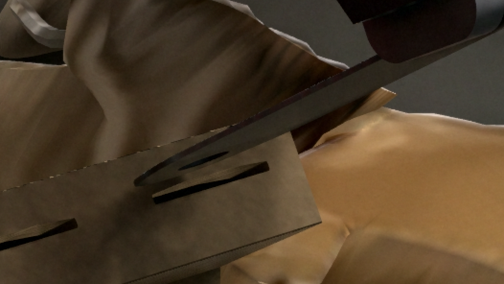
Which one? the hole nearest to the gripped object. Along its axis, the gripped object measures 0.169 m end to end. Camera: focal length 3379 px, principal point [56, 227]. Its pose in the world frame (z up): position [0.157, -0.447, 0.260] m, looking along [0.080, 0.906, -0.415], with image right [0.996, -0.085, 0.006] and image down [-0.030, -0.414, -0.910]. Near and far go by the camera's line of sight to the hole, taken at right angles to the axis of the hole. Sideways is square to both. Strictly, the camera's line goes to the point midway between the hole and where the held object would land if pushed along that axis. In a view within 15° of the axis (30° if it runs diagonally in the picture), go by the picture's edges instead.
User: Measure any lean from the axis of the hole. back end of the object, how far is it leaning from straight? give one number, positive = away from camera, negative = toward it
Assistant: +3°
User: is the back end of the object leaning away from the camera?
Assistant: yes
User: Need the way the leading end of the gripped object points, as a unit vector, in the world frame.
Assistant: [-0.47, 0.67, -0.57]
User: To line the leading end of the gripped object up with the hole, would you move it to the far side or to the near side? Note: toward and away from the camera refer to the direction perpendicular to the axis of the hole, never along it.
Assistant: Far side
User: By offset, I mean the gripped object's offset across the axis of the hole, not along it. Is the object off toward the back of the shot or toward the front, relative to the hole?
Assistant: Toward the front
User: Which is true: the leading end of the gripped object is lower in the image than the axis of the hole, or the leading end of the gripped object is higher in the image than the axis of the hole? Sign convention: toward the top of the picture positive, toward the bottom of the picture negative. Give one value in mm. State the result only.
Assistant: 4
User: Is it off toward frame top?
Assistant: Yes
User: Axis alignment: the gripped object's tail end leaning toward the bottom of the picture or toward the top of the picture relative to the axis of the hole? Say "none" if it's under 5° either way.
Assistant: none
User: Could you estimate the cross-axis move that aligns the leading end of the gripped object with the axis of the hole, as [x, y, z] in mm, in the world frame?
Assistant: [8.5, 3.5, -2.1]
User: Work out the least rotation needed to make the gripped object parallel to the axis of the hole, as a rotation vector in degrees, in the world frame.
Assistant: [1, -1, -2]
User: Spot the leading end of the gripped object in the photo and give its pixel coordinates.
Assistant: [161, 178]
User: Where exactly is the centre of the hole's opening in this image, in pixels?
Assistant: [211, 180]
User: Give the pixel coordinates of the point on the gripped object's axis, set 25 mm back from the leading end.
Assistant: [256, 131]
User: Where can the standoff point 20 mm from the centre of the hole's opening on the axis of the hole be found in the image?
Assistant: [281, 147]
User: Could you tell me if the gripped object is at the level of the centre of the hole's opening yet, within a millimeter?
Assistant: Yes
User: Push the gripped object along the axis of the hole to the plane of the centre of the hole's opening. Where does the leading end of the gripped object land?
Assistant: [159, 179]
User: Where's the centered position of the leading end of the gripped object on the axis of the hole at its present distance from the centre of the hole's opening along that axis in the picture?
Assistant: [213, 179]
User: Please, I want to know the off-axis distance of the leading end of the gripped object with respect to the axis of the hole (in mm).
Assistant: 9
